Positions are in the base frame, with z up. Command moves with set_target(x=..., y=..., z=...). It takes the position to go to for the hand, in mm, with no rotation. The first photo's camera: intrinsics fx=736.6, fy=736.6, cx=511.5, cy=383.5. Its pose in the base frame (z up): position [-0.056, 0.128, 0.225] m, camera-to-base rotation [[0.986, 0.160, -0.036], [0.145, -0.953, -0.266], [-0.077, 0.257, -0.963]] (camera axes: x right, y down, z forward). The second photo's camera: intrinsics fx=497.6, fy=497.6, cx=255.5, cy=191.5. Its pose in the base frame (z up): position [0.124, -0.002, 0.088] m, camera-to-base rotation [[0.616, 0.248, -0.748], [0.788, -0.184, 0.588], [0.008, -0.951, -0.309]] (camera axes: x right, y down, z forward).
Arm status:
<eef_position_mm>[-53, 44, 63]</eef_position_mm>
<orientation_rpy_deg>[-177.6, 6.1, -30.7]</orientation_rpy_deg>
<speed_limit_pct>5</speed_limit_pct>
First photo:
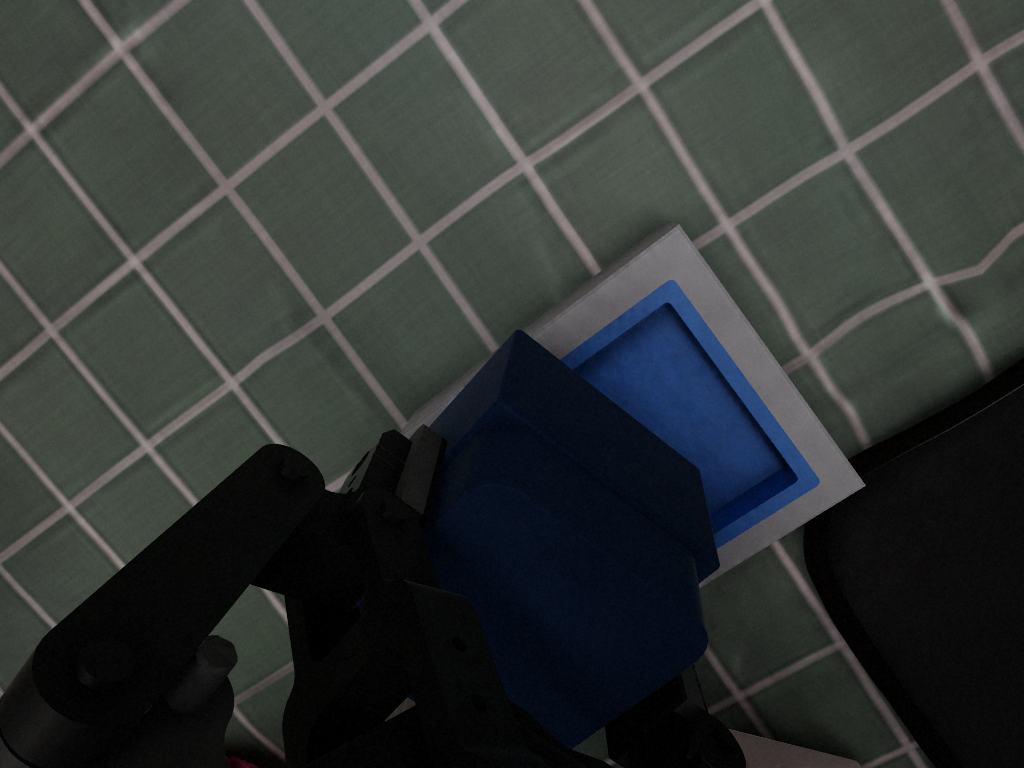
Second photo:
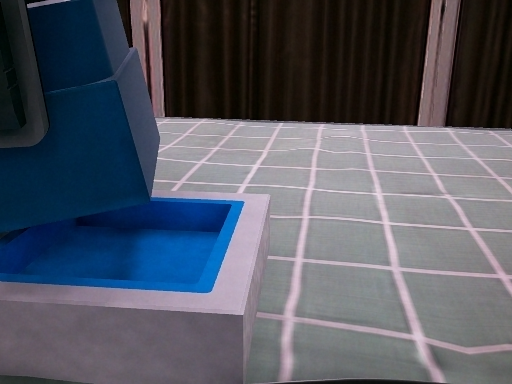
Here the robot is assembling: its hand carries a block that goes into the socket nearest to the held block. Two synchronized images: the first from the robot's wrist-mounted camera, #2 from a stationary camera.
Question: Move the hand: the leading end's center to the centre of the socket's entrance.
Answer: set_target(x=-24, y=51, z=52)
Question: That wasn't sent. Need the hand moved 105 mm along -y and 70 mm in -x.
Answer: set_target(x=-123, y=-61, z=63)
